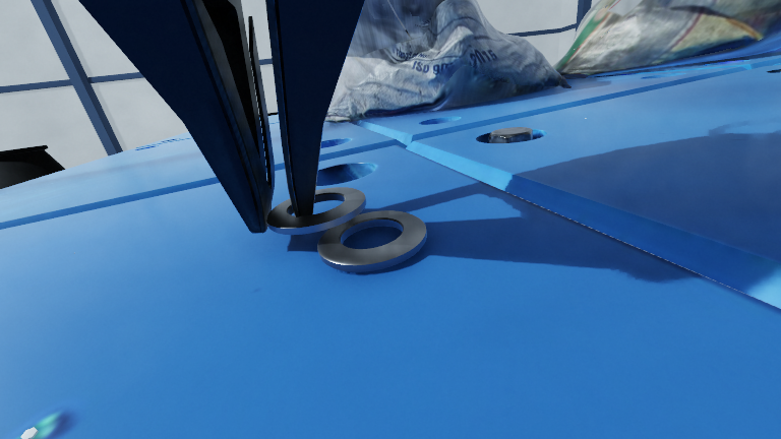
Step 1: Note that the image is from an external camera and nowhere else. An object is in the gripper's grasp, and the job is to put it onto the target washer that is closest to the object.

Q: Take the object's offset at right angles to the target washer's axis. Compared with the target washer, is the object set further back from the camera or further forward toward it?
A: Further back
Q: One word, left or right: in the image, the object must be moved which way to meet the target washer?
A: right
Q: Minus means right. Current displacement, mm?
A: 13.3 mm
